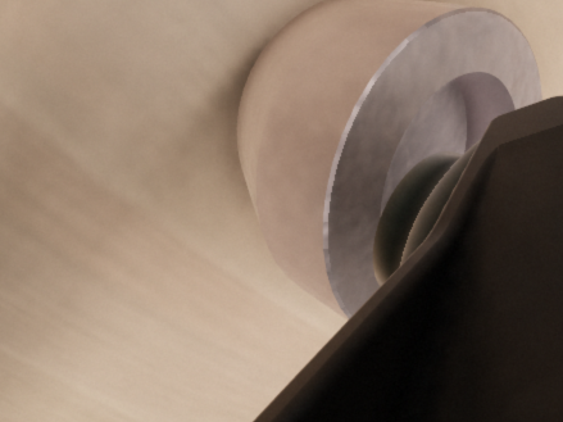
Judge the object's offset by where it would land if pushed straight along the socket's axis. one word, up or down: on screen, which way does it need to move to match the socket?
up
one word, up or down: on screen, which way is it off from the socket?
down
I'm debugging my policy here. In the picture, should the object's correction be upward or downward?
Upward
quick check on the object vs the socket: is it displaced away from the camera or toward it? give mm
toward the camera, 32.7 mm
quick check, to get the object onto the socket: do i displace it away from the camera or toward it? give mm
away from the camera, 32.7 mm
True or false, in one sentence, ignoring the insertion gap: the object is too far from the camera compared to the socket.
False, it is not too far from the camera.
